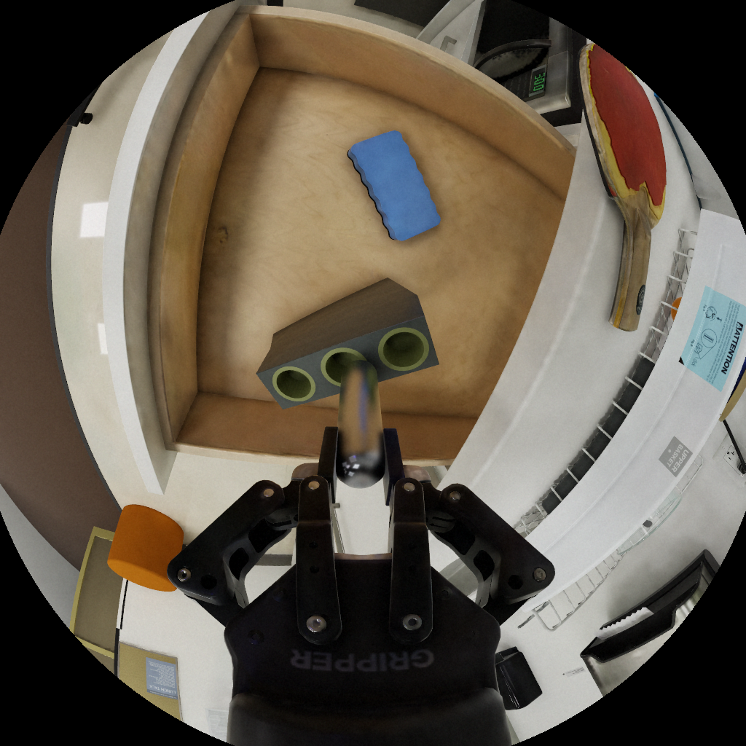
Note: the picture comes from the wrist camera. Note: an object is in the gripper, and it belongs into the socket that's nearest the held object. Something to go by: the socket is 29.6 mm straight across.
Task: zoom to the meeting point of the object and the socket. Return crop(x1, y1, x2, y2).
crop(280, 320, 450, 490)
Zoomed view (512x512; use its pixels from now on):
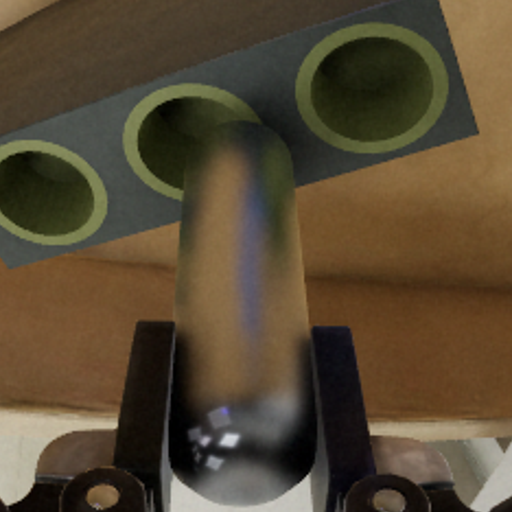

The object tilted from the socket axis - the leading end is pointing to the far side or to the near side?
far side

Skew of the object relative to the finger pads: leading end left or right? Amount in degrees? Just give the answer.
left, 1°

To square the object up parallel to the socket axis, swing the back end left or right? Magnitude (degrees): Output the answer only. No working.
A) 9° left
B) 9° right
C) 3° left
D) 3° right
C

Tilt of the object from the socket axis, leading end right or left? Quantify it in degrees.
left, 3°
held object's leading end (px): (238, 162)
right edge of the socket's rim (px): (253, 154)
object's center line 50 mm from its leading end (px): (240, 302)
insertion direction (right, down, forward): [0.02, -0.60, 0.80]
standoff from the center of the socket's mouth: 6.1 mm
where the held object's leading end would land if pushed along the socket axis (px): (240, 148)
